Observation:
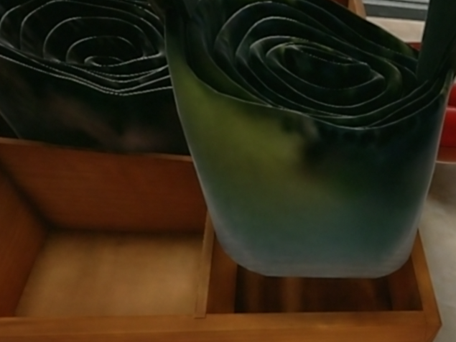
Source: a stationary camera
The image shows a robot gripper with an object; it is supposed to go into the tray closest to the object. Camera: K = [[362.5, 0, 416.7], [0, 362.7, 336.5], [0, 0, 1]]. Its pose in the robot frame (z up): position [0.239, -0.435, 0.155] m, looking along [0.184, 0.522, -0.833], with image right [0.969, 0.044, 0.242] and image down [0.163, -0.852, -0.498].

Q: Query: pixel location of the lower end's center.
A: (320, 208)
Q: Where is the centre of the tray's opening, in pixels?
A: (318, 234)
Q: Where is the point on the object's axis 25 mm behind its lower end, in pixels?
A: (321, 156)
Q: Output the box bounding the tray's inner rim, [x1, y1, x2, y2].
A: [204, 164, 424, 314]
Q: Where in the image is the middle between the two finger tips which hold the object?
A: (322, 85)
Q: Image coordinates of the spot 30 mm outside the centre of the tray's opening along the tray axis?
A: (319, 174)
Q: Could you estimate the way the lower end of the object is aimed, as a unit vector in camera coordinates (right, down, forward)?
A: [-0.25, 0.50, 0.83]
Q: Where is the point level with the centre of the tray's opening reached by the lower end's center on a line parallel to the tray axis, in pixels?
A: (320, 216)
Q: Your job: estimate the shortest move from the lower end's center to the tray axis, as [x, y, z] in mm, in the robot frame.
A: [1.2, -11.3, 0.0]
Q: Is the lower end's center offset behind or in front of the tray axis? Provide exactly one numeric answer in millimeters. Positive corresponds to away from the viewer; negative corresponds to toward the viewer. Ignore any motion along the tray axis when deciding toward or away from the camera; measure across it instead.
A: 11
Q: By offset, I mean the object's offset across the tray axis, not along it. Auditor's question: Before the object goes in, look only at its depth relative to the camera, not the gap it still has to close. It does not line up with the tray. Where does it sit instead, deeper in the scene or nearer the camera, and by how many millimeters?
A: Deeper in the scene, 11 mm
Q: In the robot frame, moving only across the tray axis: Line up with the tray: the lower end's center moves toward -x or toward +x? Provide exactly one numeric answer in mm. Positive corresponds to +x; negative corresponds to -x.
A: 1
